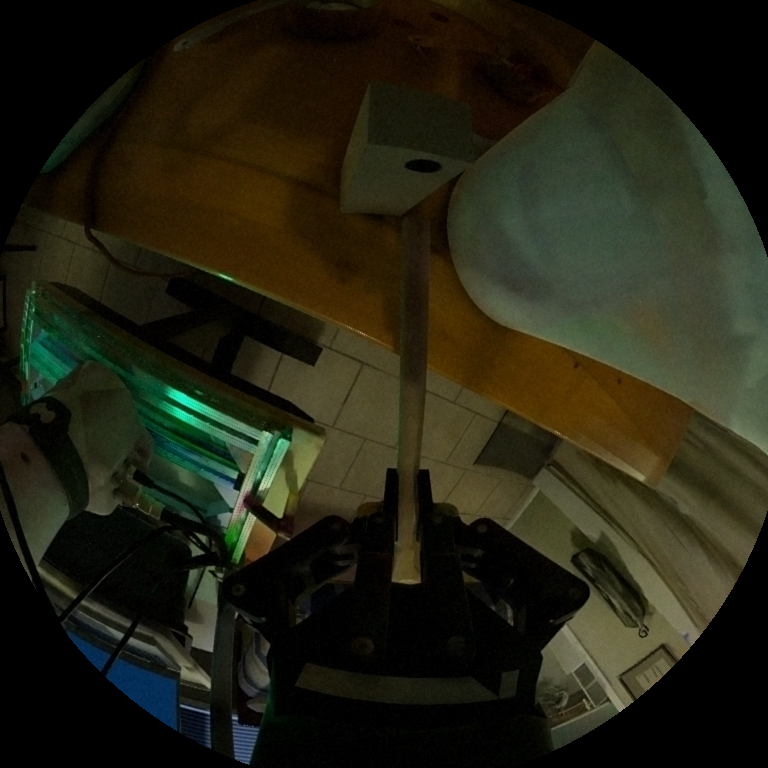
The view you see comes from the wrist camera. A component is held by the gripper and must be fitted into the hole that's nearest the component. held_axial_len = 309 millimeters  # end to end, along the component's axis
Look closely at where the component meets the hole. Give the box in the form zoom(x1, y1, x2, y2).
zoom(320, 110, 490, 280)
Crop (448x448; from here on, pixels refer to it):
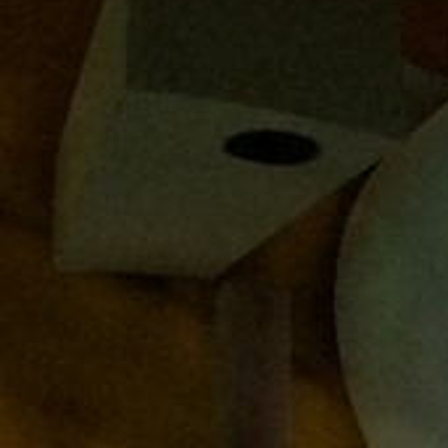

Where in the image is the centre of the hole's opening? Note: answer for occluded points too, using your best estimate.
(271, 148)

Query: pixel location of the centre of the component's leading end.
(253, 280)

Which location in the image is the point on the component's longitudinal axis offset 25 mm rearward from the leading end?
(254, 427)

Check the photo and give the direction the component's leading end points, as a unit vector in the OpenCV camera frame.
[0.00, -0.95, -0.32]

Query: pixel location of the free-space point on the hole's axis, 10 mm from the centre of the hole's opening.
(272, 200)

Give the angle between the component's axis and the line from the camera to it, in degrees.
74°

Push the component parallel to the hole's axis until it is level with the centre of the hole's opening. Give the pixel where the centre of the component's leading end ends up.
(253, 154)

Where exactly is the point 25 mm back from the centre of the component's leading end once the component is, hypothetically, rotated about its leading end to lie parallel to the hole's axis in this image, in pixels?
(251, 427)

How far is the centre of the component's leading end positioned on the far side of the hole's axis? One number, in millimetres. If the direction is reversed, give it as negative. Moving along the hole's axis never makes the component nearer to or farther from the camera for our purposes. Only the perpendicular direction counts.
2.4

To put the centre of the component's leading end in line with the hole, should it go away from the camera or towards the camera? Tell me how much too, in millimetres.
towards, 2.4 mm
